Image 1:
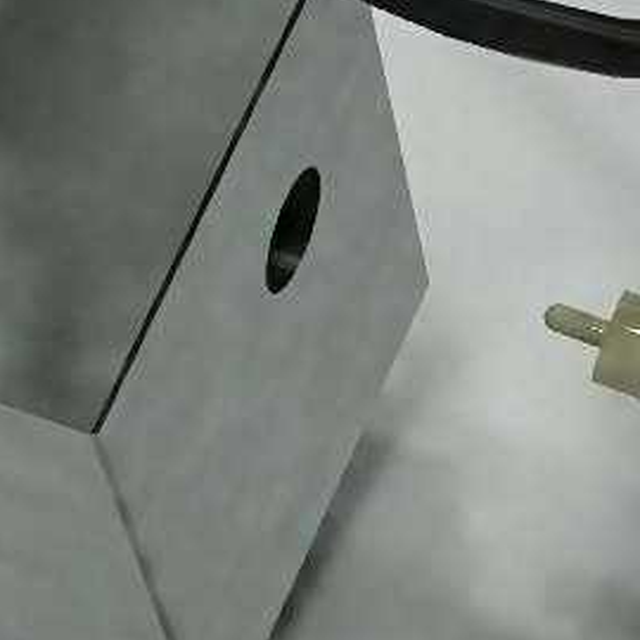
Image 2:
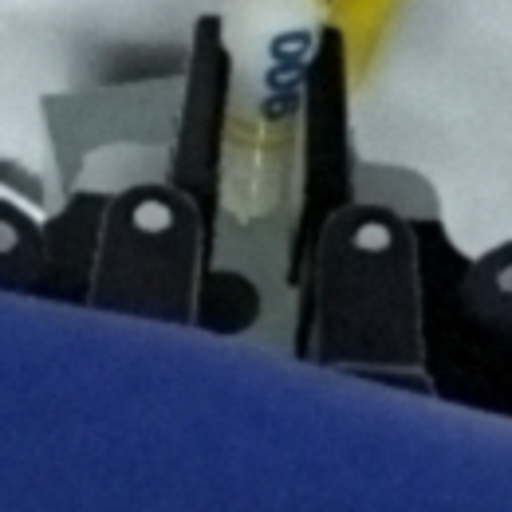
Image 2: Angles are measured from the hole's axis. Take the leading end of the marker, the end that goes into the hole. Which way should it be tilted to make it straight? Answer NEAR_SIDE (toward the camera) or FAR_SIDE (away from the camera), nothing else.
FAR_SIDE
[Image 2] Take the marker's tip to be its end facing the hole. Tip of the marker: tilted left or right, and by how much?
Right by 5°
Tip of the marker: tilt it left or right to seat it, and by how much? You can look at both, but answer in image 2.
Left by 5°
